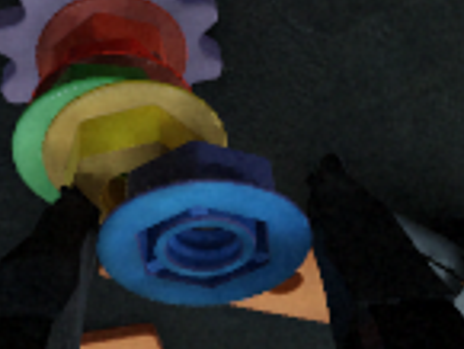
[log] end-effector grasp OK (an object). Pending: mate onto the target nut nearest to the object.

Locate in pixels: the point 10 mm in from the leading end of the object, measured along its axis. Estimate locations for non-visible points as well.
[204, 239]
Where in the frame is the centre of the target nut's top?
[137, 197]
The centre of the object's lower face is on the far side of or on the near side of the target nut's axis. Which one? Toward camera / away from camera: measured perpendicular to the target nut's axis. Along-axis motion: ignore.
Near side
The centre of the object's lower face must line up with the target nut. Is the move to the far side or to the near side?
Far side
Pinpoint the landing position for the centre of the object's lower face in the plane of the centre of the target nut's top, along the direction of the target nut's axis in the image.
[200, 179]
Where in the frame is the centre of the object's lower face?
[202, 192]
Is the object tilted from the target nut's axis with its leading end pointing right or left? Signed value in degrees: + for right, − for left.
4.2
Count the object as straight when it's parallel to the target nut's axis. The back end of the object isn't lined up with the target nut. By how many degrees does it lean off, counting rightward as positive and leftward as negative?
-4.2°
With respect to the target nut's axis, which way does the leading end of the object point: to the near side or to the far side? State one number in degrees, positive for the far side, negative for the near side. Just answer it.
-6.1
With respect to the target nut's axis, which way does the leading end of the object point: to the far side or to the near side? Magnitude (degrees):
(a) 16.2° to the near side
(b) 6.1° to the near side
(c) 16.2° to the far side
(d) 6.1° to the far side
b
